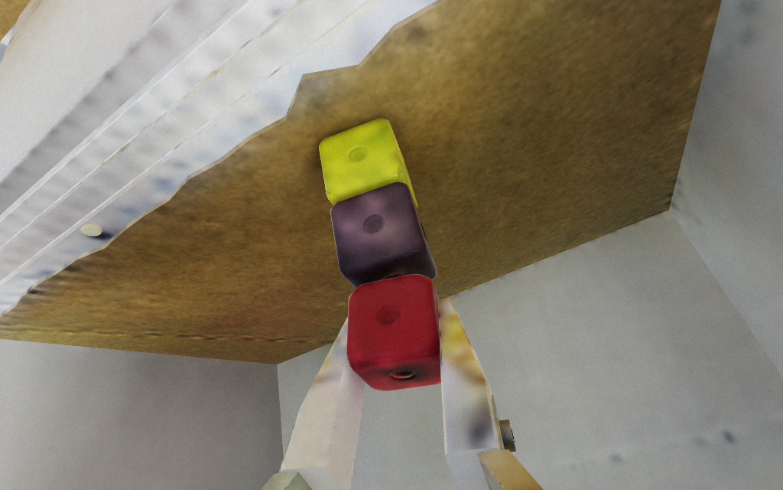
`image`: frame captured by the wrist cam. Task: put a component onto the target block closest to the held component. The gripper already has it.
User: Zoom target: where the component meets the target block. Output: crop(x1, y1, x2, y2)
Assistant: crop(290, 190, 510, 410)
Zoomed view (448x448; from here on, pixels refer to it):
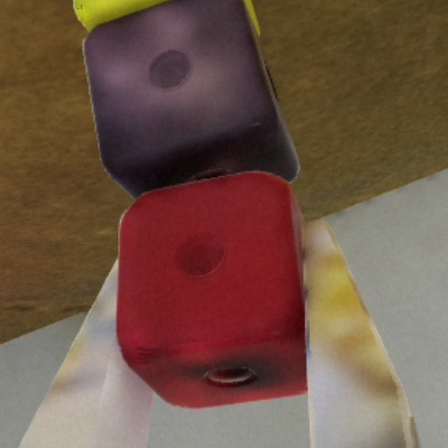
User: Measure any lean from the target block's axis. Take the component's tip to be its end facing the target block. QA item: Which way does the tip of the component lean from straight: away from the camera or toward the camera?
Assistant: The tip leans 11° away from the camera.
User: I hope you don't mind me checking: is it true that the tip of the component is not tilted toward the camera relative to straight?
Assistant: Yes
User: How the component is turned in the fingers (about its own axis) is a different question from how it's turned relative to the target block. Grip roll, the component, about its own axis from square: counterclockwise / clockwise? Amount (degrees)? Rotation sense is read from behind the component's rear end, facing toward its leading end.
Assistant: 1° clockwise
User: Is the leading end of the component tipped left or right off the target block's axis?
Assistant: Right
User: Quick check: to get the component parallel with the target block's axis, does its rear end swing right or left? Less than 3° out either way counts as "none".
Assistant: Right
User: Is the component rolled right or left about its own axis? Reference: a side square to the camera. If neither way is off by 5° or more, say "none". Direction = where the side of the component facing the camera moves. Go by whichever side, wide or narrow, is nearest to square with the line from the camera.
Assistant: Left
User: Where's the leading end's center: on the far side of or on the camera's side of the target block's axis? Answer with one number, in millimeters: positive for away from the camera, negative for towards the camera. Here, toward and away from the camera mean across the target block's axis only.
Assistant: 1.9
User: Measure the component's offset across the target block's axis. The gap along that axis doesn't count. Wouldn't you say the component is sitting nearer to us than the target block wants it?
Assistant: No
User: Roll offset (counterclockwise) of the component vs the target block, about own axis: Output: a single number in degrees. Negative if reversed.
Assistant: -1
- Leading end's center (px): (221, 217)
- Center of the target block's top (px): (212, 180)
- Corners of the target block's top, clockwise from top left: (107, 178), (274, 122), (302, 183), (162, 228)
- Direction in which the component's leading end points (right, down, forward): [-0.04, -0.78, 0.63]
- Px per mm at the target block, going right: 4.8
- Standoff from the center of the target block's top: 7.5 mm
